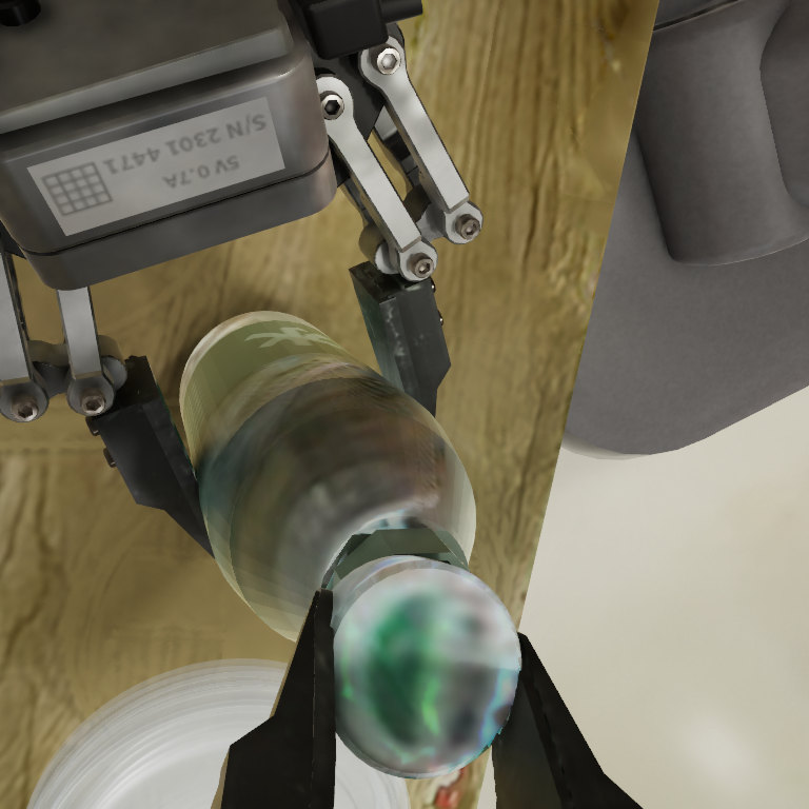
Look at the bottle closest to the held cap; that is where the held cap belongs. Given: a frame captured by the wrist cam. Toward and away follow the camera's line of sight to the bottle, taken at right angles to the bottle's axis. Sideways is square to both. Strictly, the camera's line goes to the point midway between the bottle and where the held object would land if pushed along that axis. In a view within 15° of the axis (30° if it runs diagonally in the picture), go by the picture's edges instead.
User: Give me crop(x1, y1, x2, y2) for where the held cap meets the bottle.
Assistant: crop(250, 489, 570, 809)
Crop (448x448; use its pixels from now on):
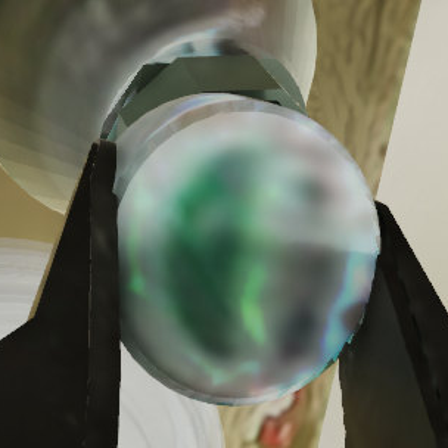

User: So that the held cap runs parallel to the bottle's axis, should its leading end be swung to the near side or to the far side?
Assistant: near side

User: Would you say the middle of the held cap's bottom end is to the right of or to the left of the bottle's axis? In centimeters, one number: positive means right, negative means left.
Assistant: -0.48

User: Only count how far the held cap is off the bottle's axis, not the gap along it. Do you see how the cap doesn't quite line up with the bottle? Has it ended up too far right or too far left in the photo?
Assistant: It's ended up too far left.
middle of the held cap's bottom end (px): x=212, y=229
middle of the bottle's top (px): x=234, y=184
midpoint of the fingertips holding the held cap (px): x=229, y=184
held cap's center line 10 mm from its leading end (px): x=235, y=246
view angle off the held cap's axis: 17 degrees
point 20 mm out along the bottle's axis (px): x=293, y=273
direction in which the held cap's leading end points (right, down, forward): [-0.24, 0.08, 0.97]
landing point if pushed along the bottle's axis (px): x=199, y=206
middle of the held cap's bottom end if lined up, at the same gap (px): x=249, y=206
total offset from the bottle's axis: 0.48 cm
